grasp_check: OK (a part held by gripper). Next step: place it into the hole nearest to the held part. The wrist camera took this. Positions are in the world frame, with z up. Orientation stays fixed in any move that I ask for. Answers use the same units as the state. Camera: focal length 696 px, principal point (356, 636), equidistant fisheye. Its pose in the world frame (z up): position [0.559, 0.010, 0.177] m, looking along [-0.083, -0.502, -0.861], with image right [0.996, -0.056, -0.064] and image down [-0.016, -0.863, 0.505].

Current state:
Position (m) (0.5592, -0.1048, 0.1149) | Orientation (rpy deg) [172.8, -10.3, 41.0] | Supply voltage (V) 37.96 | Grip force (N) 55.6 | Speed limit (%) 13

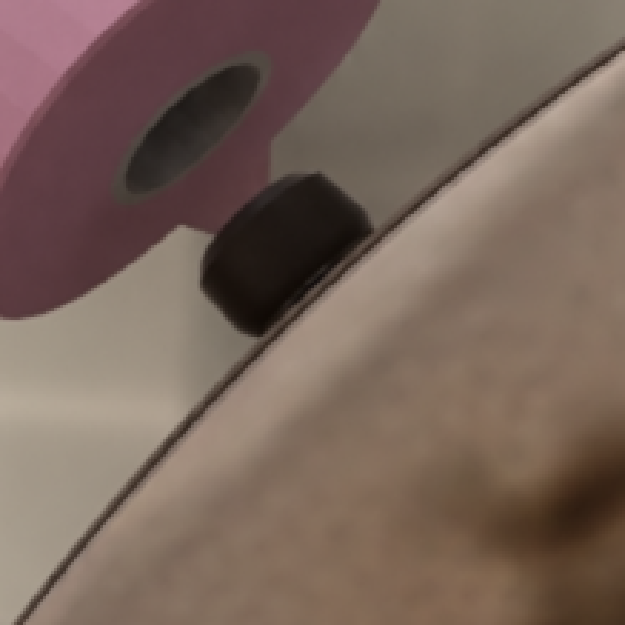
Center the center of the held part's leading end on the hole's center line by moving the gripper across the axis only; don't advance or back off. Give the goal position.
(0.5616, -0.1028, 0.1101)
